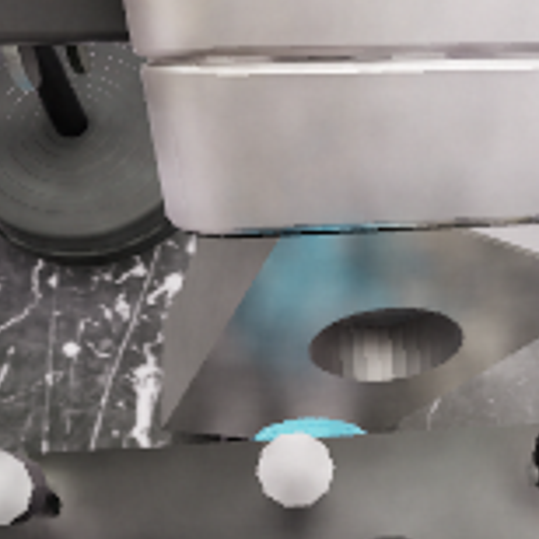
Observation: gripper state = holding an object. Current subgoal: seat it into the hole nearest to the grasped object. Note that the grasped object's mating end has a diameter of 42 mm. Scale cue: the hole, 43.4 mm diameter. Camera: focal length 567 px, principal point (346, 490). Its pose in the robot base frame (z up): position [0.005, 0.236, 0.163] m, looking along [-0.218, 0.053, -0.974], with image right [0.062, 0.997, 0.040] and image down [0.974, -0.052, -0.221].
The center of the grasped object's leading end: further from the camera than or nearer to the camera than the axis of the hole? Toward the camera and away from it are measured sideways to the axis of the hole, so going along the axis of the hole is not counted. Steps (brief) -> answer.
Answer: Leading end at (309, 441), hole at (385, 348)
Gap along the axis ≈ 22.5 mm
Pushed straight in, it lands at (306, 370)
Its miss has a component of 15.9 px further from the camera
Scale that way ≈ 1.51 px/mm
Offset = 15.9 / 1.51 = 10.5 mm
Answer: Further
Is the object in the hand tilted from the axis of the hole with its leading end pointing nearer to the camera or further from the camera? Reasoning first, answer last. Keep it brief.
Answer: If it were straight, the object would be seen about 72° from end-on
It's seen about 65° from end-on
Its back end leans 72 - 65 = 7° nearer to the camera, so its leading end points further from the camera
Answer: Further
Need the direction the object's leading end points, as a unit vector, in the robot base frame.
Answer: [-0.99, 0.00, -0.13]
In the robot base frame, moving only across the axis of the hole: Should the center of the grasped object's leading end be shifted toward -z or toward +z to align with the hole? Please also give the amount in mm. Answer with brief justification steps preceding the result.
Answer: Move to the right ≈ 23.5 mm, along [0.00, 1.00, 0.07]
Move further from the camera ≈ -10.5 mm, along [0.00, 0.07, -1.00]
z: 23.5 × 0.07 + -10.5 × -1.0 = 12.1 mm
Answer: +z, 12.1 mm
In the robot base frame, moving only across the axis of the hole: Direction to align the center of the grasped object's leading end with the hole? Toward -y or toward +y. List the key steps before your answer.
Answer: Move to the right ≈ 23.5 mm, along [0.00, 1.00, 0.07]
Move further from the camera ≈ -10.5 mm, along [0.00, 0.07, -1.00]
y: 23.5 × 1.0 + -10.5 × 0.07 = 22.8 mm
Answer: +y
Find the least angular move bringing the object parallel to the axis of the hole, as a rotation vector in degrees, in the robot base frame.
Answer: [0, 8, 0]
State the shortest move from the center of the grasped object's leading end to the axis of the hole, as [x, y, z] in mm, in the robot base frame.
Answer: [0.0, 22.8, 12.0]
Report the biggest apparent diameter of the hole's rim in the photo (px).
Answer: 155 px
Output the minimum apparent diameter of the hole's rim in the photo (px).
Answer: 71 px
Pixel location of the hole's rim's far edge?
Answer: (382, 380)
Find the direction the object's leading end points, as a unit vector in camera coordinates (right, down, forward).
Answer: [-0.07, -0.94, 0.35]
